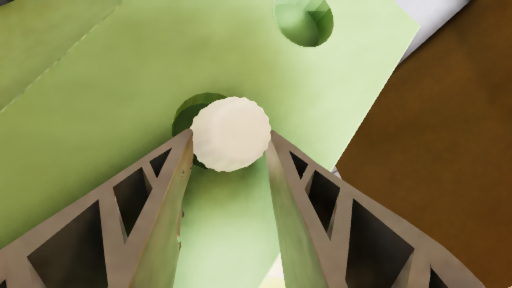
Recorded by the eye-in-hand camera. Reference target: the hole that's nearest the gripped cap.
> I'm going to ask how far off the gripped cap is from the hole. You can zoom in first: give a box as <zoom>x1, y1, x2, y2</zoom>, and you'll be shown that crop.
<zoom>110, 40, 300, 230</zoom>
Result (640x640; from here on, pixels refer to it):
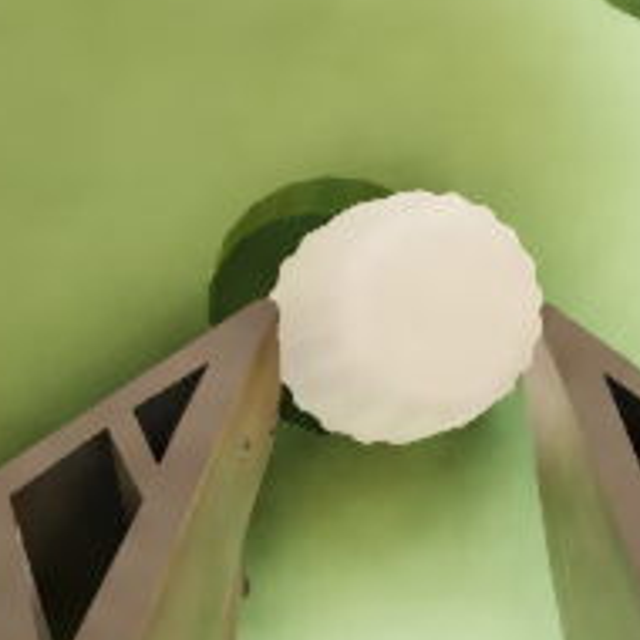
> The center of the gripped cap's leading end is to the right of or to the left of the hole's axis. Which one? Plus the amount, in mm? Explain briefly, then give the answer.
Leading end at [385, 326], hole at [344, 303]
Gap along the axis ≈ 1.2 mm
Pushed straight in, it lands at [381, 329]
Its miss has a component of 37.8 px right
Scale that way ≈ 14.96 px/mm
Offset = 37.8 / 14.96 = 2.5 mm
Answer: 2.5 mm right
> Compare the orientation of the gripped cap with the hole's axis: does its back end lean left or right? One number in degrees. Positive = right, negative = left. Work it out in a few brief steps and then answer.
Leading end at [385, 326]
10 mm back along its center line: [424, 310]
If it were straight, that would be at [423, 290]
The difference has a component of 1.5 px right
At about 17.07 px/mm, that's 1.5 / 17.07 = 0.1 mm
Its back end leans asin(0.1 / 10) = 1° that way, so its leading end points left
Answer: 1
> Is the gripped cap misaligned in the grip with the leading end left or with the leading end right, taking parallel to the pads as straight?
Left
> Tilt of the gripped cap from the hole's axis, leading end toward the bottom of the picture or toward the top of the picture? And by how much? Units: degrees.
6° up
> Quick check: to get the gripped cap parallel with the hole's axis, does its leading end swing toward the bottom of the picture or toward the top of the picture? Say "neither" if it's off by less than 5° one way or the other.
Down
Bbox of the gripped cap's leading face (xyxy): [266, 208, 497, 444]
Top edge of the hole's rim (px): [347, 176]
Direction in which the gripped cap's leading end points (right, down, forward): [-0.31, 0.07, 0.95]
